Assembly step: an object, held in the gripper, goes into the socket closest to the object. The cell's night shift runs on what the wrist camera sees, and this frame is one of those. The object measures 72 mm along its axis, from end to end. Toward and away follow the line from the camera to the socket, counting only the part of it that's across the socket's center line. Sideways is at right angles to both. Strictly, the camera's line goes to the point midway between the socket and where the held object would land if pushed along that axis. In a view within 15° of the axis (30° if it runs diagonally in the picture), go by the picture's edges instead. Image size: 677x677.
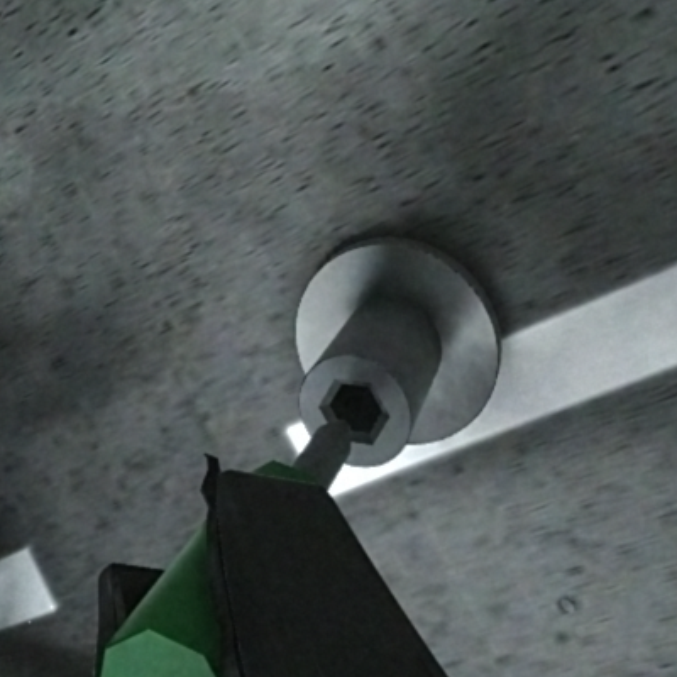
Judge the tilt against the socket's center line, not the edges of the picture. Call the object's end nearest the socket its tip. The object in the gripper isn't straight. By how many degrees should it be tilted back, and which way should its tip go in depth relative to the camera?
2.0°, tip toward the camera
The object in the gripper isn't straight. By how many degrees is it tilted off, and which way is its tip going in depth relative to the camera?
2.0°, tip away from the camera
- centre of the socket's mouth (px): (353, 411)
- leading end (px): (342, 427)
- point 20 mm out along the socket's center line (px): (323, 464)
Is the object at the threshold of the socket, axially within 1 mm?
no
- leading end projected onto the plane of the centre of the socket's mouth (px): (350, 413)
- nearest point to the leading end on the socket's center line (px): (345, 426)
